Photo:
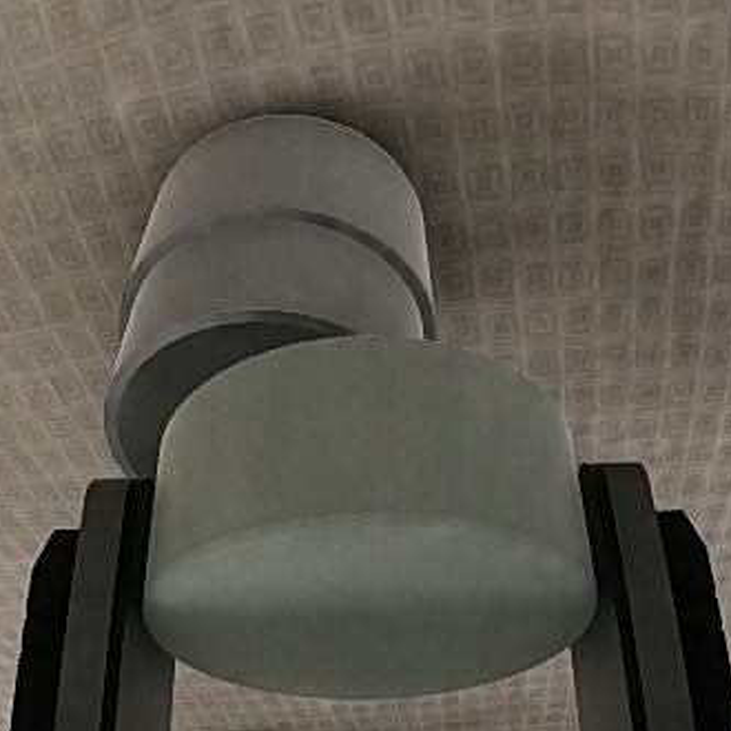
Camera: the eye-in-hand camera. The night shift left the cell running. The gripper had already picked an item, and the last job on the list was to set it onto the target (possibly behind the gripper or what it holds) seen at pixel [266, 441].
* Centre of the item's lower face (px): [366, 471]
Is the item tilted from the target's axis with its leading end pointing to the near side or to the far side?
Near side
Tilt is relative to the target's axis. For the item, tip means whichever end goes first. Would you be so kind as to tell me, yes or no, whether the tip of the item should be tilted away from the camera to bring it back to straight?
Yes
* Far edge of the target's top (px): [268, 540]
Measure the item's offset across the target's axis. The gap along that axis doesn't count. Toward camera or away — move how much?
4 mm away from the camera.
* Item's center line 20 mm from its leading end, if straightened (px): [368, 606]
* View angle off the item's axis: 57°
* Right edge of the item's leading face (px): [563, 476]
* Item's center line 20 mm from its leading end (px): [370, 618]
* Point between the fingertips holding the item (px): [368, 531]
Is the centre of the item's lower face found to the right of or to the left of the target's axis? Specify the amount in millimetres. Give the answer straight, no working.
Right, 13 mm
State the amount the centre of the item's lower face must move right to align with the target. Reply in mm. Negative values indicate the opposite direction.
-13
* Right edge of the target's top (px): [431, 448]
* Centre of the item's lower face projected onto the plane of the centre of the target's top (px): [365, 422]
